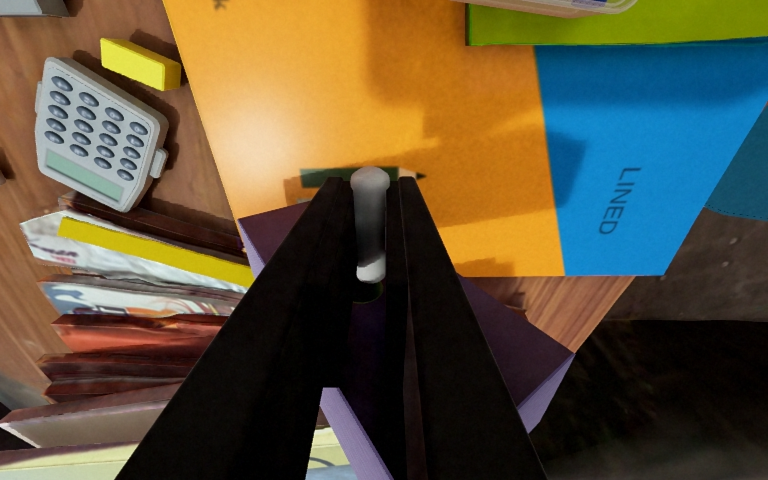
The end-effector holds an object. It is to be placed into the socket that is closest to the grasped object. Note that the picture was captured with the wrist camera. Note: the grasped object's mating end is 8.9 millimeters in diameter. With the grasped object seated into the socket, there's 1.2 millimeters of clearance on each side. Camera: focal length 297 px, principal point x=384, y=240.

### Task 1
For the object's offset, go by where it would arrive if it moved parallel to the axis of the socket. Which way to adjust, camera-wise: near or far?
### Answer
Near.
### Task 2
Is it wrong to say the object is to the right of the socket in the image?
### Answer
No
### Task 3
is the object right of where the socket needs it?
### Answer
yes
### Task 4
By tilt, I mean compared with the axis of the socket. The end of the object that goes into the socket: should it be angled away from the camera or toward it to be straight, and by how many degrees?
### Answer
Toward the camera, 2°
